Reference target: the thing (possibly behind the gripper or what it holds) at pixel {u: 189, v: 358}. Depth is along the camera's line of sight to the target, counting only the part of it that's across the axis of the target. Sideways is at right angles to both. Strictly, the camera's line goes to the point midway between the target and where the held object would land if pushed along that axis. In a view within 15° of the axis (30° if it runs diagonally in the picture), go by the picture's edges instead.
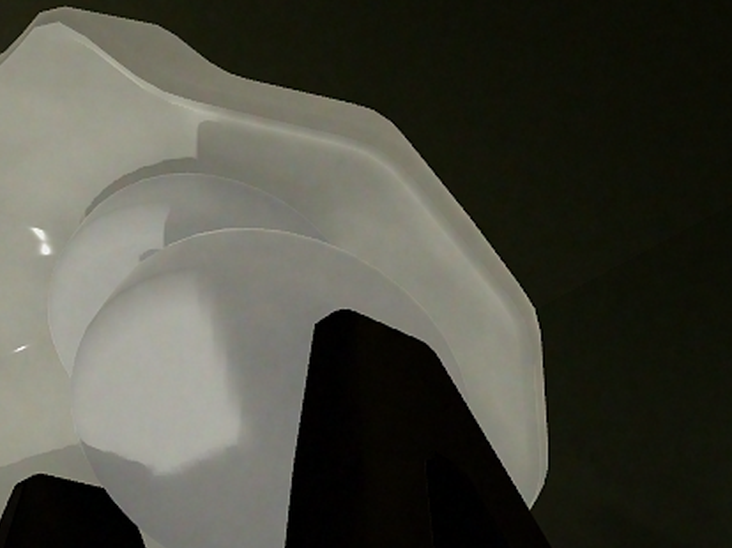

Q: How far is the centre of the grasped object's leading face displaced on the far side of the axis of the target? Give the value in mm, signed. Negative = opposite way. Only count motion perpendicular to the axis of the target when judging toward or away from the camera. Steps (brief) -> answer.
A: Leading end at [285, 387], target at [189, 358]
Gap along the axis ≈ 18.1 mm
Pushed straight on, it lands at [325, 299]
Its miss has a component of 114.7 px nearer to the camera
Scale that way ≈ 5.93 px/mm
Offset = 114.7 / 5.93 = 19.3 mm
Answer: -19.3
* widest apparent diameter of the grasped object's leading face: 375 px
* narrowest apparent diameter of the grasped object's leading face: 284 px
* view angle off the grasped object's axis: 41°
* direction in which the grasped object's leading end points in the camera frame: [0.29, -0.60, 0.74]
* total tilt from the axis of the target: 2°
